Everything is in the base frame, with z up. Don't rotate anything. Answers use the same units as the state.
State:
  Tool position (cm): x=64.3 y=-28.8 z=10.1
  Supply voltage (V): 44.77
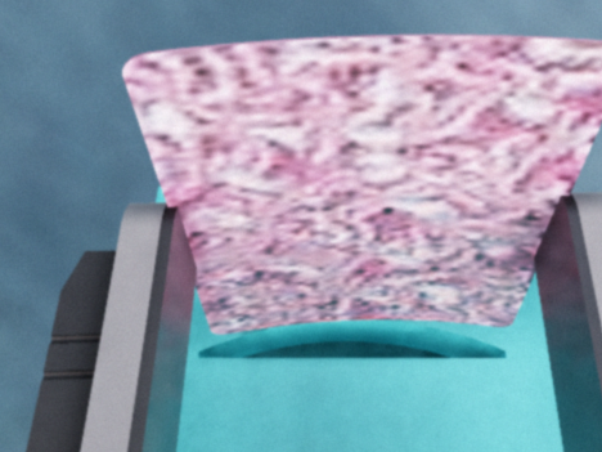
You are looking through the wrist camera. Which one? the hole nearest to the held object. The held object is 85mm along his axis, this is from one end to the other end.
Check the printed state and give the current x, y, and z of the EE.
x=64.3 y=-28.8 z=10.1

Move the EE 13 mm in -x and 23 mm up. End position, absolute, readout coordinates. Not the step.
x=63.0 y=-28.8 z=12.4
